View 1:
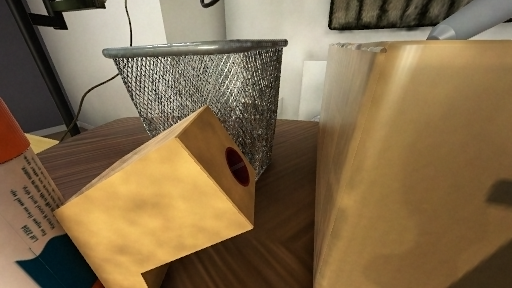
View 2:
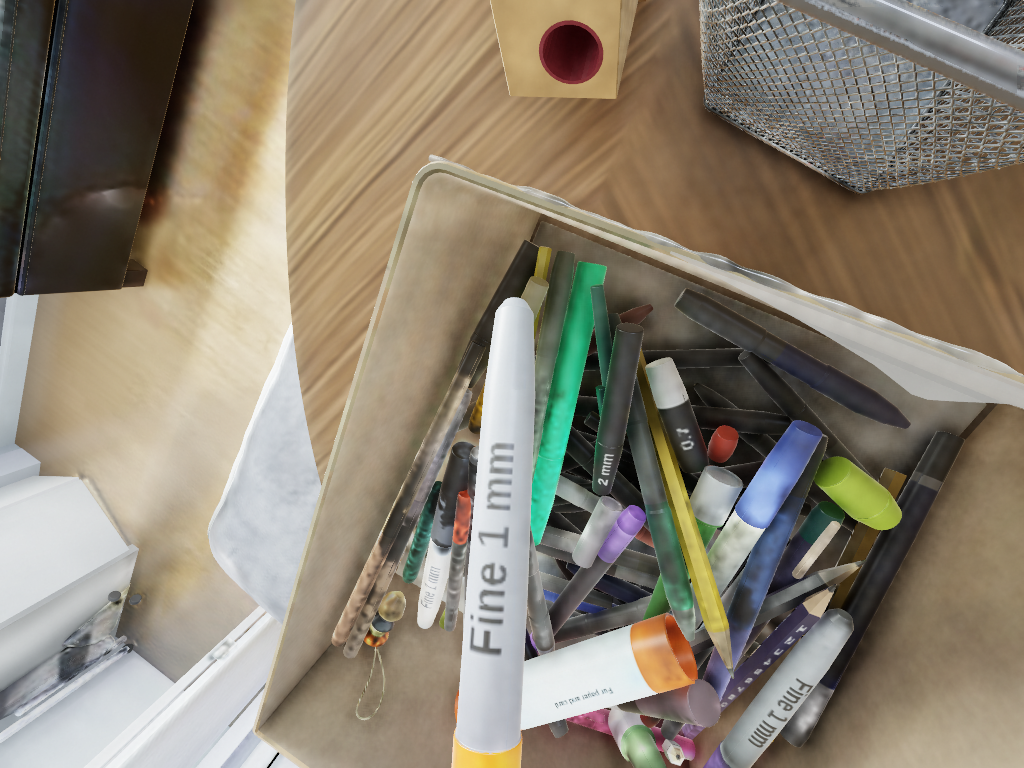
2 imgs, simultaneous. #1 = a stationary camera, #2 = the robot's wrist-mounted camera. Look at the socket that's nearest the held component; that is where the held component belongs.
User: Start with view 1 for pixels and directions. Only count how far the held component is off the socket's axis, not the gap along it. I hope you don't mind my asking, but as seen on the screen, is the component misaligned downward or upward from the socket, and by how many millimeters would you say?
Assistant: Upward, 7.3 mm

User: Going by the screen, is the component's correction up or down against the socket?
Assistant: The correction is down on the screen.

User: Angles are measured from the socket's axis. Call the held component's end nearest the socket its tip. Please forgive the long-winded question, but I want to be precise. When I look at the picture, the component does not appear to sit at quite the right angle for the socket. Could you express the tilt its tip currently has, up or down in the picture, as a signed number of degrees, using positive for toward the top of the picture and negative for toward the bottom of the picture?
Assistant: -3°

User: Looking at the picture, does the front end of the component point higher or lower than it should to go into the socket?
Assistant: lower

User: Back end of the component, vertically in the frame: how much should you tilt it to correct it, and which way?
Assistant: 3°, down

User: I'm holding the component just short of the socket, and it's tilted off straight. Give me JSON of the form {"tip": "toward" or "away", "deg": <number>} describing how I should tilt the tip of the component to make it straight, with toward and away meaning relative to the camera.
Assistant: {"tip": "away", "deg": 10}

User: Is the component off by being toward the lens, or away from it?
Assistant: Away from the lens, 0.9 mm.
